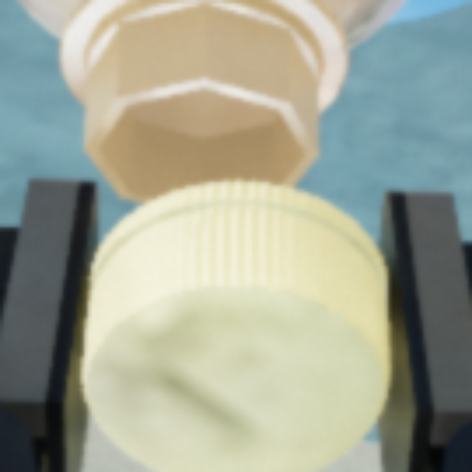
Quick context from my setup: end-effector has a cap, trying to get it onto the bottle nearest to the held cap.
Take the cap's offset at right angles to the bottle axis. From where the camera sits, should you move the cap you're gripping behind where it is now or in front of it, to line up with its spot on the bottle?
Behind

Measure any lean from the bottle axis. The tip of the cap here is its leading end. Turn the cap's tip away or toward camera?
toward

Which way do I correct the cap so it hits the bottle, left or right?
left

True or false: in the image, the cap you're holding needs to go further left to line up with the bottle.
True

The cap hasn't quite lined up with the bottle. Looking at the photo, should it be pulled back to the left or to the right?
It should be pulled back to the left.
